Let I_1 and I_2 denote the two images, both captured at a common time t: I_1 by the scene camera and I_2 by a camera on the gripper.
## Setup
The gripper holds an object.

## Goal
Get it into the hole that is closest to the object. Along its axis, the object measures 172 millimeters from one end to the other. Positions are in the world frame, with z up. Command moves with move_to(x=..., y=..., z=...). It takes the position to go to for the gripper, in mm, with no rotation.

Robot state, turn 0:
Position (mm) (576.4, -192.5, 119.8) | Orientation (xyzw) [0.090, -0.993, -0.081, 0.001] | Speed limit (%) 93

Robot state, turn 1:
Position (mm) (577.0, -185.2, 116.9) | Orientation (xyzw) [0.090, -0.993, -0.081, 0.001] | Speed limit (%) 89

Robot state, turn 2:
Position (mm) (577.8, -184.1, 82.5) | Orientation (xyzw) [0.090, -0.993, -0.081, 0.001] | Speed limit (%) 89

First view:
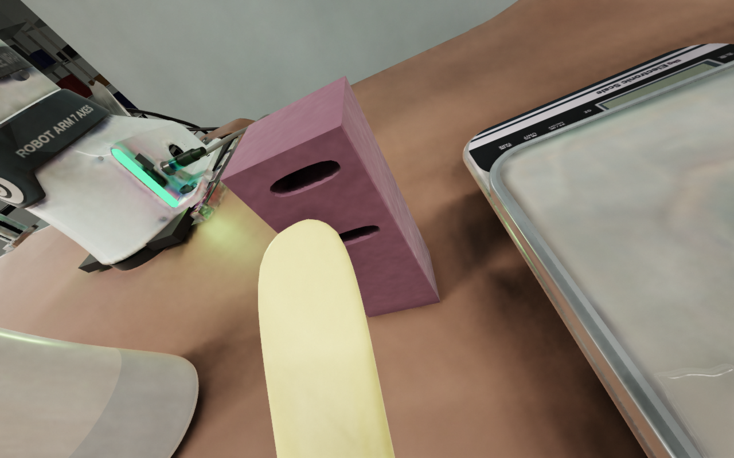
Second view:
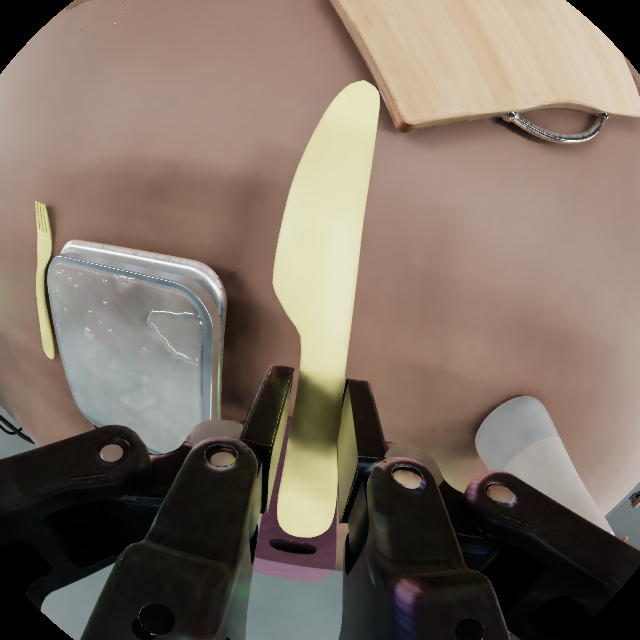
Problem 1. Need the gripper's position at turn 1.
(577.0, -185.2, 116.9)

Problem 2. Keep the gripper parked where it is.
move_to(x=577.8, y=-184.1, z=82.5)
